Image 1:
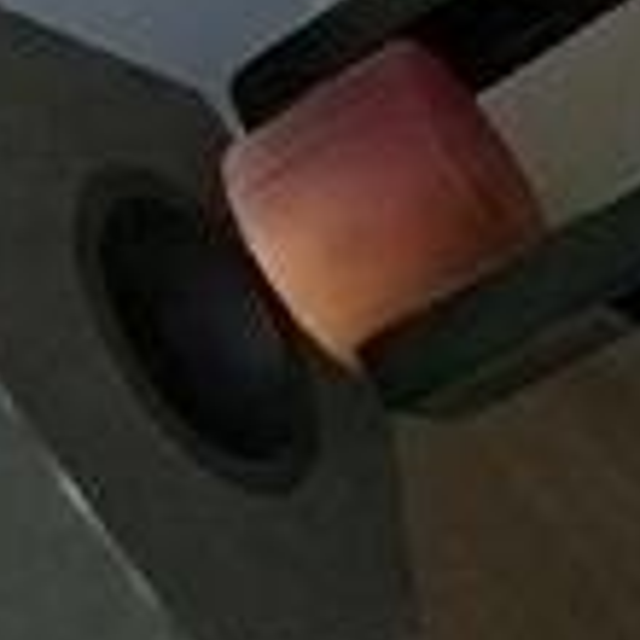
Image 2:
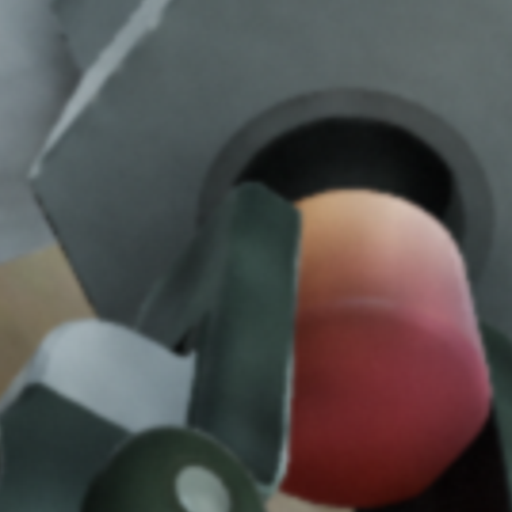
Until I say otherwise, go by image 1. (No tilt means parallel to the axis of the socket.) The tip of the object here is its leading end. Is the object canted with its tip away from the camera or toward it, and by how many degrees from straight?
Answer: Tip toward the camera, 4°
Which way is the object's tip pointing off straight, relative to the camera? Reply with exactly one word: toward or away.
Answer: toward
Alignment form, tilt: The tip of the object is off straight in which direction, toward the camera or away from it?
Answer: The tip is off straight by 4° toward the camera.
